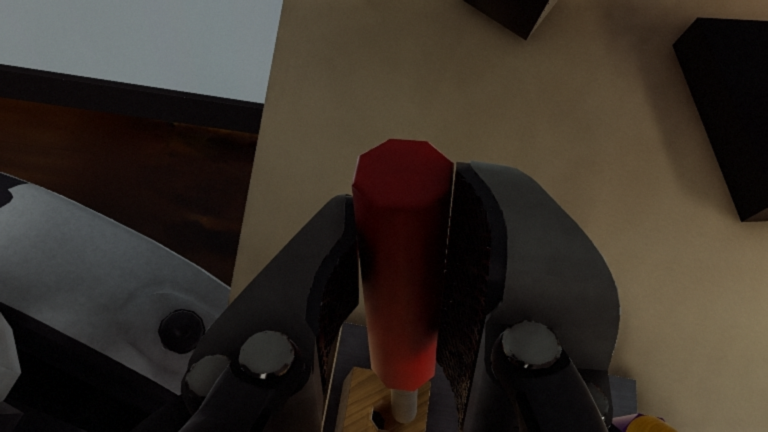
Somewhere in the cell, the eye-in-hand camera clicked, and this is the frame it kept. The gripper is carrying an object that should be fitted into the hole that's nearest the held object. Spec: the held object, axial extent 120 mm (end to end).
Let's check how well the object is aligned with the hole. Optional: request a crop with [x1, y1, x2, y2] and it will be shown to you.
[340, 322, 450, 432]
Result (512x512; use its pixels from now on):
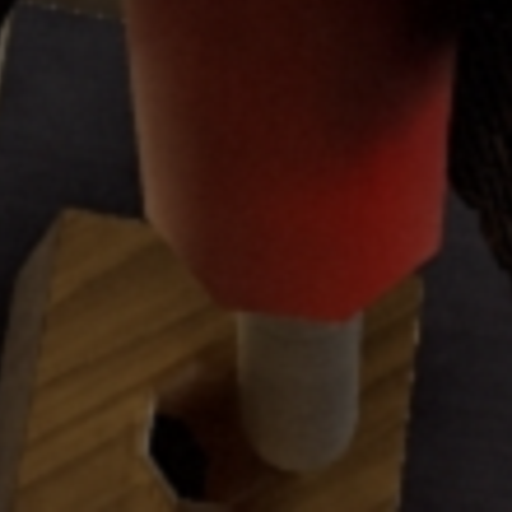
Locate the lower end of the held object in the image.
x=299, y=417
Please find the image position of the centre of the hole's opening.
x=217, y=433
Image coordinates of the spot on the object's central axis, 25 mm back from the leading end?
x=298, y=280
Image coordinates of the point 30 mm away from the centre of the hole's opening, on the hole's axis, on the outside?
x=295, y=388
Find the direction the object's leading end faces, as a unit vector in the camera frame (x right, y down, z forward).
[0.03, 0.63, 0.78]
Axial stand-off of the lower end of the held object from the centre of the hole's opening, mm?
Unclear when looking along the axis: about 0 to 21 mm. A side view would help.
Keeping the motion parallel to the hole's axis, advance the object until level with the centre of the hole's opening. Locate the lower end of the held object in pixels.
x=263, y=436
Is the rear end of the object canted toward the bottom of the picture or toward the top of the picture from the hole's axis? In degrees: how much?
up, 14 deg
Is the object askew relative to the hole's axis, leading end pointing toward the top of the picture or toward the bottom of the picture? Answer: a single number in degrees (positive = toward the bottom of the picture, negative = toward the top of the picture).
+14
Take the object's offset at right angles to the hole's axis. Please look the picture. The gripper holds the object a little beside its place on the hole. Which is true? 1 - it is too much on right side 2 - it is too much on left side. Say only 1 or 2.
1
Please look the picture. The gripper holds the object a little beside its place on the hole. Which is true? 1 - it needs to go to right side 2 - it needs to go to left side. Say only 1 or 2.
2
